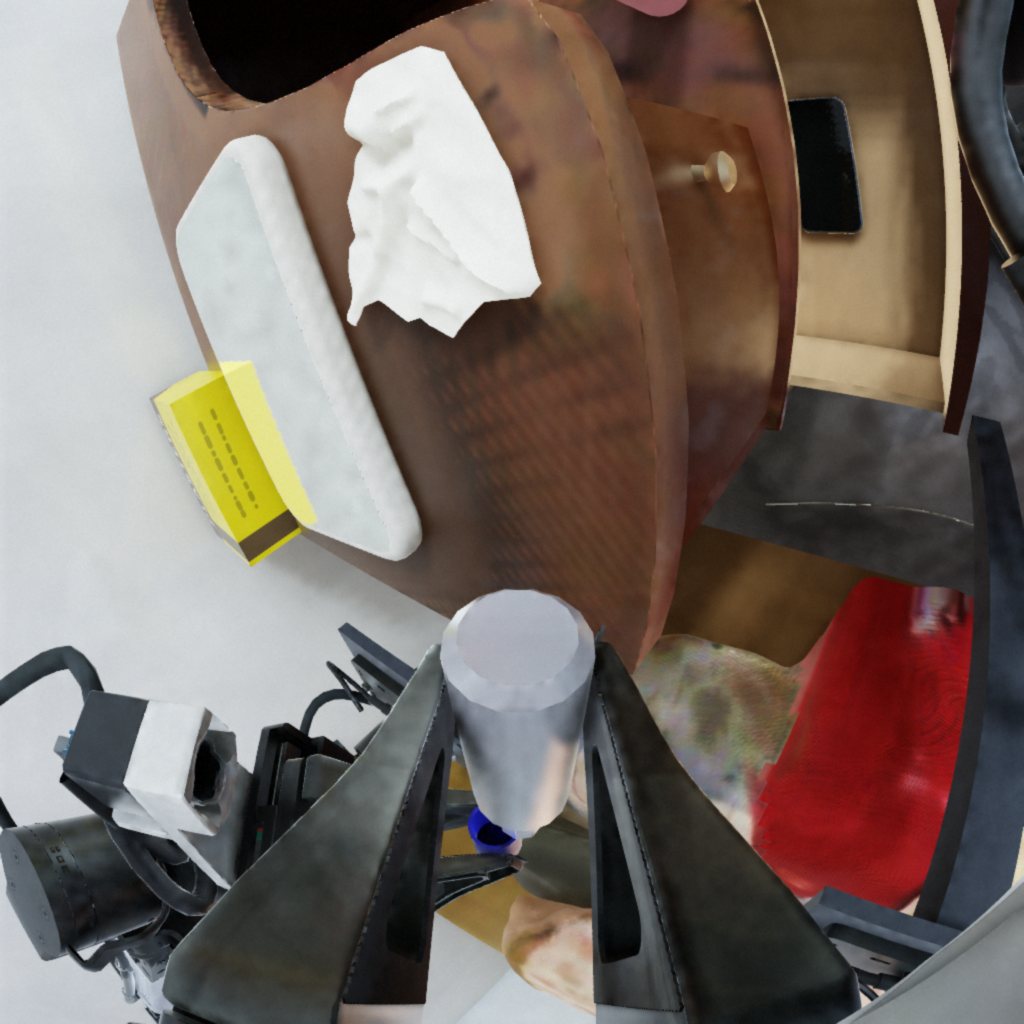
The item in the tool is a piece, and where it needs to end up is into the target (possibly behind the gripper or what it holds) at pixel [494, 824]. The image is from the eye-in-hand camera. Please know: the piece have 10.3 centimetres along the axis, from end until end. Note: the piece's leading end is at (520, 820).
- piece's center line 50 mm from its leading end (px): (519, 762)
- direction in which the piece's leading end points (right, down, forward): [0.02, 0.77, 0.63]
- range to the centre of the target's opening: 18.4 cm
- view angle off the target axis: 16.9 degrees
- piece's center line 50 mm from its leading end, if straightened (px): (518, 762)
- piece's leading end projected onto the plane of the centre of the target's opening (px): (521, 825)
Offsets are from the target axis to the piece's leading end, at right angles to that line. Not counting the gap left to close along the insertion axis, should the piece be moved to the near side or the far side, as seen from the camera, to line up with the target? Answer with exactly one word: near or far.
far
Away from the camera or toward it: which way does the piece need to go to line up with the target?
away
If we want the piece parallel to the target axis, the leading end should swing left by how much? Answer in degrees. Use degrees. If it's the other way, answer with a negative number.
-0.1
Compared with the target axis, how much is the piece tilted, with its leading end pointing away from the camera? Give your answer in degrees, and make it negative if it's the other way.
0.3
